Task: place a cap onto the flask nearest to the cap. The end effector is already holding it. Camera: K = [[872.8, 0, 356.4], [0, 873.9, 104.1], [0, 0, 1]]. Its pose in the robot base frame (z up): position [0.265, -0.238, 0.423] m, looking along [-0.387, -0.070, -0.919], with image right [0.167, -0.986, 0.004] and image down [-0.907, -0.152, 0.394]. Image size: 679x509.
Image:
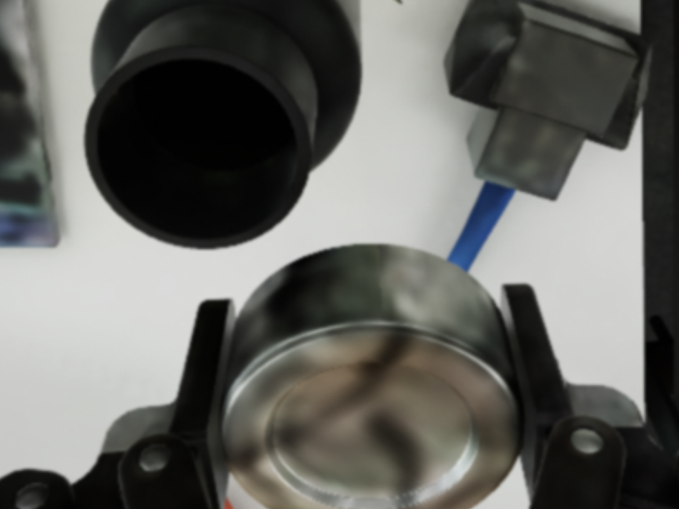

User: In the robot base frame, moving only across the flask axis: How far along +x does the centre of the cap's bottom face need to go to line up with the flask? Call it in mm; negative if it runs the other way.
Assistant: +27.5
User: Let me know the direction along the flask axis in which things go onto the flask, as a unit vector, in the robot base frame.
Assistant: [0.00, 0.00, -1.00]
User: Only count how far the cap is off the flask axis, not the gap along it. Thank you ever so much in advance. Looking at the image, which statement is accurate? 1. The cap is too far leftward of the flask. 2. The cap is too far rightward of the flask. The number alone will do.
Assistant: 2
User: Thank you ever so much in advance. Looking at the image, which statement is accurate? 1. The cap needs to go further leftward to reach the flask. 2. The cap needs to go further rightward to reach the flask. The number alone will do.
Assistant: 1
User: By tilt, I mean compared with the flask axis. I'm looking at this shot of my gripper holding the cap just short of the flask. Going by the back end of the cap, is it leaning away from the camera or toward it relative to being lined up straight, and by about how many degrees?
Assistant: Away from the camera, 5°
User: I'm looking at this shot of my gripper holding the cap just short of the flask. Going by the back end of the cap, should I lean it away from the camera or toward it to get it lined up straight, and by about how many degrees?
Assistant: Toward the camera, 5°
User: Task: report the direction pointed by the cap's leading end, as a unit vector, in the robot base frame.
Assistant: [0.09, 0.02, -1.00]
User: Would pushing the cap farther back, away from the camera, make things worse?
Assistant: Yes
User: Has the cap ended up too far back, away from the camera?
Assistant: Yes
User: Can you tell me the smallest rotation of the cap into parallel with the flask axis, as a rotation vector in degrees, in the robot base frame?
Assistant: [-1, 5, 0]
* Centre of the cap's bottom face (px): (369, 352)
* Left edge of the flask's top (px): (82, 137)
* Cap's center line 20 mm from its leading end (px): (371, 430)
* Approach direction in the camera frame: [0.00, -0.39, 0.92]
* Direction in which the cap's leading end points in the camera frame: [-0.01, -0.48, 0.88]
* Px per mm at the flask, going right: 4.7
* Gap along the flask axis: 23.8 mm
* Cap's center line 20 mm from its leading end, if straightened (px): (371, 422)
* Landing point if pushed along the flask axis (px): (367, 284)
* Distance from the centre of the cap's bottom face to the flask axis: 50.3 mm
